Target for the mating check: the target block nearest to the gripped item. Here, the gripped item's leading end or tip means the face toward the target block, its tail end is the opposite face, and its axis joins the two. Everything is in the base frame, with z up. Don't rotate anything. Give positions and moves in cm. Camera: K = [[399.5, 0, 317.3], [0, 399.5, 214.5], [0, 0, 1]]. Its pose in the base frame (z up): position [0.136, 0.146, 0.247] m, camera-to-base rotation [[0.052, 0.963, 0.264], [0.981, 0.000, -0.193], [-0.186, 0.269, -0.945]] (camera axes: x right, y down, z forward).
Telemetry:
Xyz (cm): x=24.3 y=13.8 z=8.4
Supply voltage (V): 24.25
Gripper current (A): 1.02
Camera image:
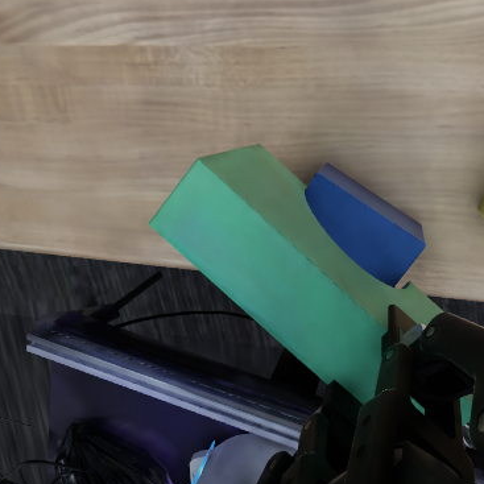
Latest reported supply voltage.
24.25 V

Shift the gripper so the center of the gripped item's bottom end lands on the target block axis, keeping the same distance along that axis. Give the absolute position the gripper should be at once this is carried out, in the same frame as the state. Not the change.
x=24.7 y=13.7 z=8.4
